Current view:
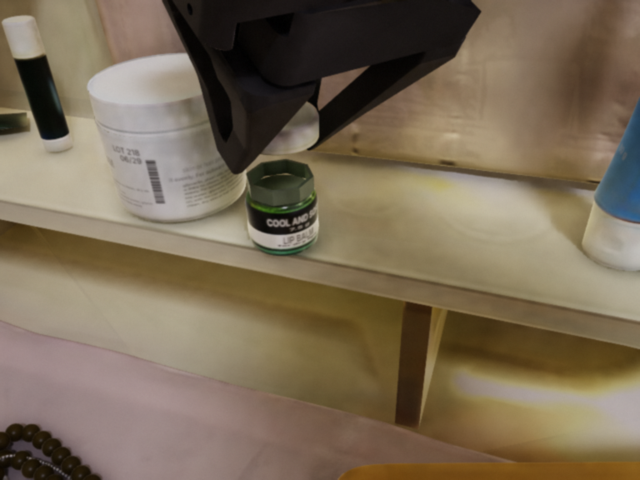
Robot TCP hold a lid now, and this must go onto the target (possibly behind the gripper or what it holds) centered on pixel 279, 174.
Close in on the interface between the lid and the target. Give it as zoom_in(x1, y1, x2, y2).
zoom_in(220, 90, 340, 210)
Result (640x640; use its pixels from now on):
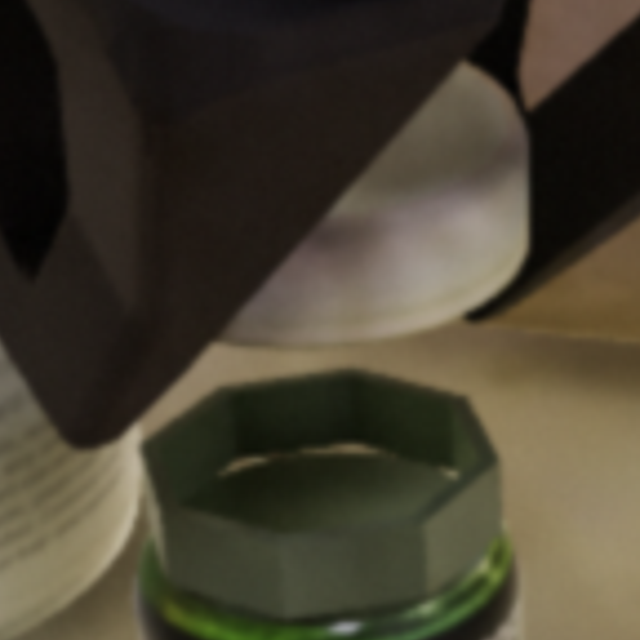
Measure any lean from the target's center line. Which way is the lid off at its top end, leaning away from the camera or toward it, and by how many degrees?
Toward the camera, 3°
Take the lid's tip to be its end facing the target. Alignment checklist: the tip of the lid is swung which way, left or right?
left
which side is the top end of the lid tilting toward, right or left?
right
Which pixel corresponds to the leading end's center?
x=301, y=238
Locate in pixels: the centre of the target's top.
x=318, y=452
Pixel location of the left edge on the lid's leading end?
x=69, y=245
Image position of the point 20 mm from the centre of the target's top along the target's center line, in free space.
x=298, y=204
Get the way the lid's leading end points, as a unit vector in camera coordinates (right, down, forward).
[-0.02, 0.79, 0.61]
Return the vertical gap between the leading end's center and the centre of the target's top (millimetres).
17.5 mm
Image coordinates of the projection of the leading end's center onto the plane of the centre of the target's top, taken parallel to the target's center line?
x=318, y=454
